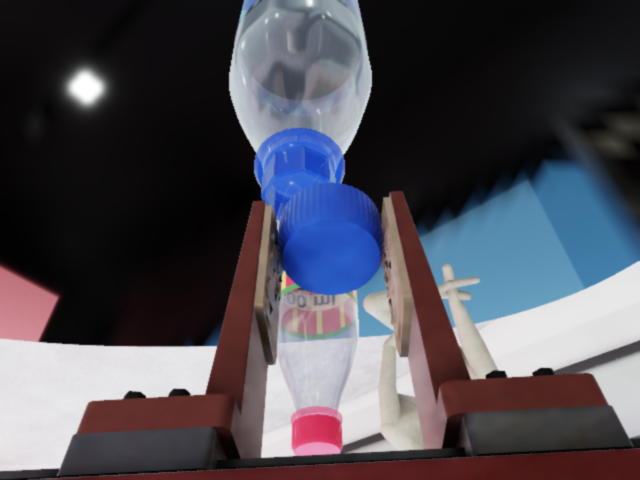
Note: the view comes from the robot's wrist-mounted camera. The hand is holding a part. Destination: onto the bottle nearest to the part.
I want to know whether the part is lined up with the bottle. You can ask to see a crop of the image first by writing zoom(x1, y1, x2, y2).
zoom(170, 60, 420, 310)
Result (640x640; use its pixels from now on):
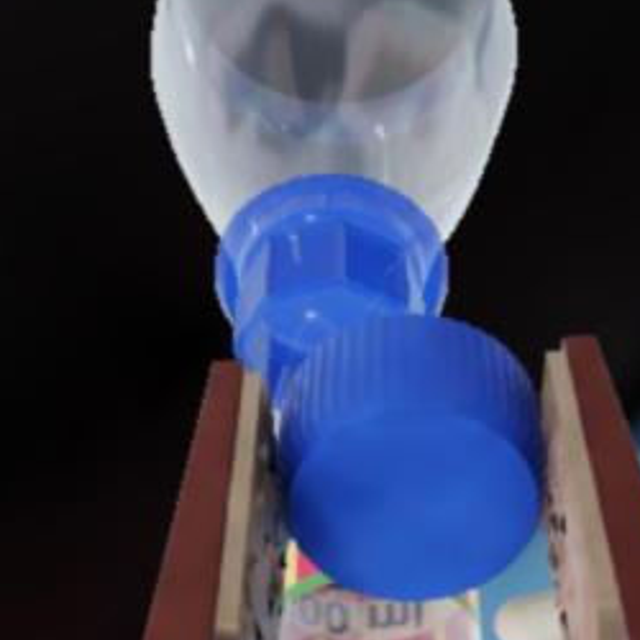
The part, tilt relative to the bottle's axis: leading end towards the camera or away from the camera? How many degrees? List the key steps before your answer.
Leading end at [409, 424]
10 mm back along its center line: [411, 476]
If it were straight, that would be at [413, 484]
The difference has a component of 7.3 px towards the camera
At about 6.28 px/mm, that's 7.3 / 6.28 = 1.2 mm
Its rear end leans asin(1.2 / 10) = 7° that way, so its leading end points away from the camera
Answer: away, 7°
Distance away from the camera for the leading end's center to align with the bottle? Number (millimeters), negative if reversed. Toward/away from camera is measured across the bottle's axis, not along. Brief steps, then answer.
Leading end at [409, 424], bottle at [331, 355]
Gap along the axis ≈ 15.5 mm
Pushed straight on, it lands at [405, 341]
Its miss has a component of 13.1 px towards the camera
Scale that way ≈ 6.11 px/mm
Offset = 13.1 / 6.11 = 2.1 mm
Answer: 2.1
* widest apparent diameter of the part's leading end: 258 px
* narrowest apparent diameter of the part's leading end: 208 px
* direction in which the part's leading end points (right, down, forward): [-0.01, -0.61, 0.79]
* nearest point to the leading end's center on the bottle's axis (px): [330, 438]
